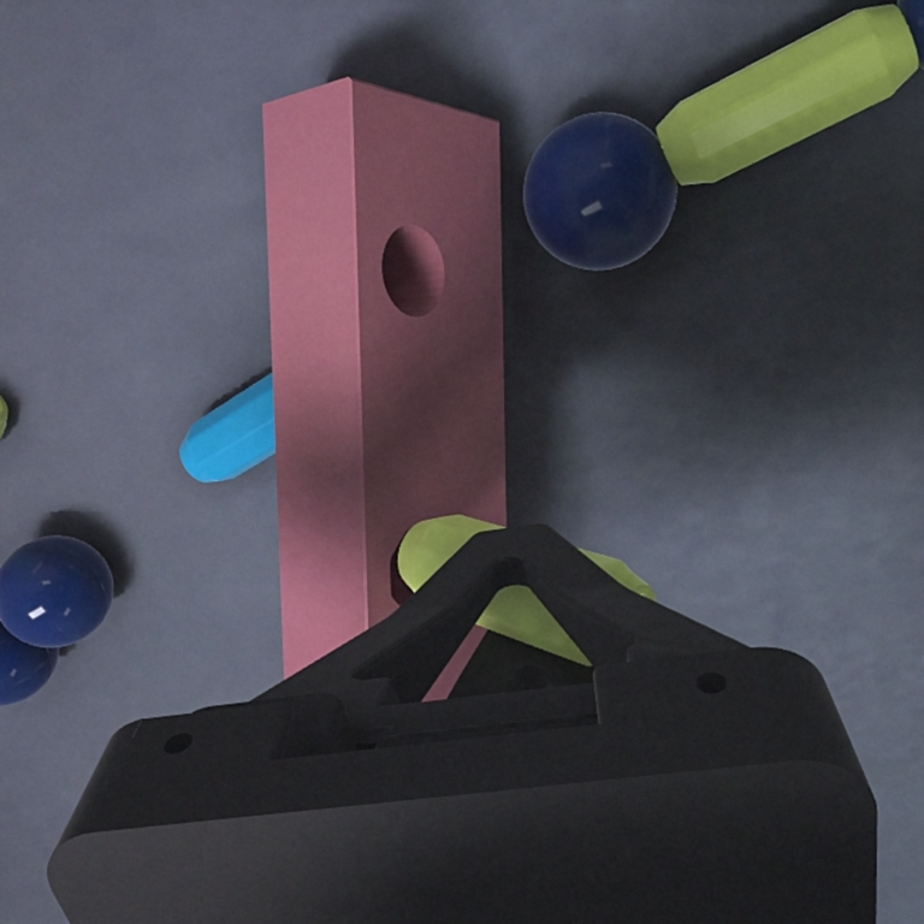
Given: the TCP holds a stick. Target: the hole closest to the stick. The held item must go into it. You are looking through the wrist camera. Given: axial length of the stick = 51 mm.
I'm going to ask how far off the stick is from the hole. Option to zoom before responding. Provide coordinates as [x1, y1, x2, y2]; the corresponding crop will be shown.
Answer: [260, 410, 490, 640]
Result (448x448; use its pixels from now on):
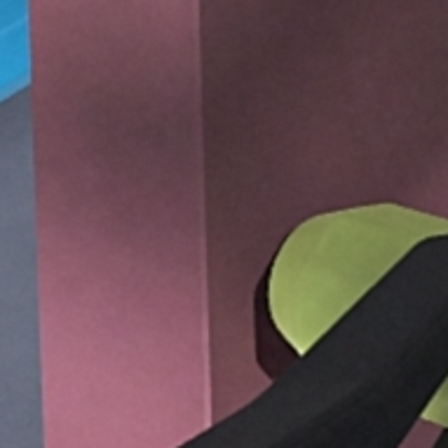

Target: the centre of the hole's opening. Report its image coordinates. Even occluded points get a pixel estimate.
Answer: (315, 312)

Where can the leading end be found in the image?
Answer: (313, 277)

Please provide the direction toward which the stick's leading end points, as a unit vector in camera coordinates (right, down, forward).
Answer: [-0.75, -0.18, 0.64]

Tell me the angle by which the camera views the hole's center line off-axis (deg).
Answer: 47.6 degrees

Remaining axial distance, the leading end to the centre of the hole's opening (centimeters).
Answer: 0.54 cm

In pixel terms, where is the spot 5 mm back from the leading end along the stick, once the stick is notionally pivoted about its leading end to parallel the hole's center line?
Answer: (348, 282)

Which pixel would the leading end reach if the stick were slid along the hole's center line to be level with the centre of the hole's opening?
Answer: (276, 272)

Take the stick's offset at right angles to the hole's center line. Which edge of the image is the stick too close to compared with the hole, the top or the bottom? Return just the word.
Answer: top

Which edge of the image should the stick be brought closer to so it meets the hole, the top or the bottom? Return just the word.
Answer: bottom

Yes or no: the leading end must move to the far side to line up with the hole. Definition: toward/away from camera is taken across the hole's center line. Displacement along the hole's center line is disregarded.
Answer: yes

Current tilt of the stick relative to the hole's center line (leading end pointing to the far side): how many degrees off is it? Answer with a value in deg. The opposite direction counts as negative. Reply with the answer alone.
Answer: -1.6

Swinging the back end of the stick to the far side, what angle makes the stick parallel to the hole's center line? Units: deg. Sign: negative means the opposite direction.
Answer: -1.6

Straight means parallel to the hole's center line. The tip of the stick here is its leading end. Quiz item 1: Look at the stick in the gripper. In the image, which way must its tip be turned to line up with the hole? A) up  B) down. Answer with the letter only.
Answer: B

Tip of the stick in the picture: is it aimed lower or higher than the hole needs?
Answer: higher
